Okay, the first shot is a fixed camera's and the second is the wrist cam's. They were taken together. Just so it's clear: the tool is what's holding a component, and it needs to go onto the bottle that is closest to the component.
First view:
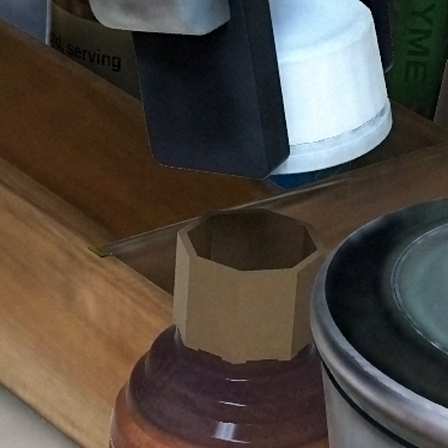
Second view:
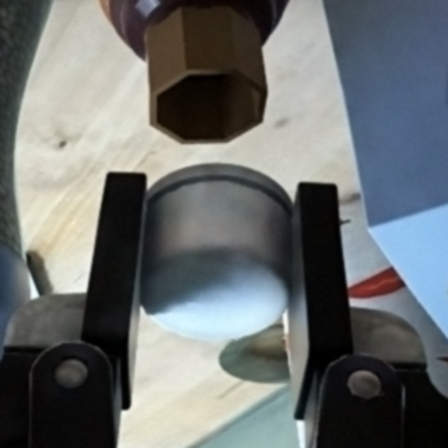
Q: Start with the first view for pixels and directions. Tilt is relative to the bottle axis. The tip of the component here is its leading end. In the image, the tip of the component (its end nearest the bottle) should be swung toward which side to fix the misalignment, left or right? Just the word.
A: left

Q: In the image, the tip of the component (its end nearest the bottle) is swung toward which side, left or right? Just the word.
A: right

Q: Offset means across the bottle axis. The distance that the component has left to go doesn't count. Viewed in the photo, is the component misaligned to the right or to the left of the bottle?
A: Right

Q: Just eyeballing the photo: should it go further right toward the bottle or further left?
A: It should go further left.

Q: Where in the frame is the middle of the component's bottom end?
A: (298, 132)

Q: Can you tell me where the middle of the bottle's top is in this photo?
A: (251, 240)

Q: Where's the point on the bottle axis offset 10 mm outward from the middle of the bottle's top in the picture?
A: (255, 186)

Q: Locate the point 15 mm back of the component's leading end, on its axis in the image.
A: (286, 45)

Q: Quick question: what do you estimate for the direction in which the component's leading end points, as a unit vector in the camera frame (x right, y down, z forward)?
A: [0.13, 0.87, 0.47]

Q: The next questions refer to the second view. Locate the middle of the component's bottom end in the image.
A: (216, 218)

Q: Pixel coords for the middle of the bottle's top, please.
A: (207, 108)

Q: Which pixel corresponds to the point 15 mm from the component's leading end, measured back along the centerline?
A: (215, 279)

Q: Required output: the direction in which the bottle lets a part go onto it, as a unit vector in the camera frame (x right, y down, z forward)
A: [-0.08, -0.85, 0.52]

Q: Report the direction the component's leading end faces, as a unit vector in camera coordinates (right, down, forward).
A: [0.02, -0.75, 0.66]

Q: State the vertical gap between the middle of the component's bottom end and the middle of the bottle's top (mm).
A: 21 mm

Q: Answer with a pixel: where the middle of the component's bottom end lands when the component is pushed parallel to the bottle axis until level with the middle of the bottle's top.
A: (208, 129)

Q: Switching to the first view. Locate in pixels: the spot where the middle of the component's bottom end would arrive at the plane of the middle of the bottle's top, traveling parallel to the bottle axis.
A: (288, 251)

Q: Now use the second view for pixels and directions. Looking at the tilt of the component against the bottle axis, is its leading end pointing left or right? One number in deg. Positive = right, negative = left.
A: 5

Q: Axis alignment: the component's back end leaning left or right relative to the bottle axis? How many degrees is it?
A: Left, 5 degrees
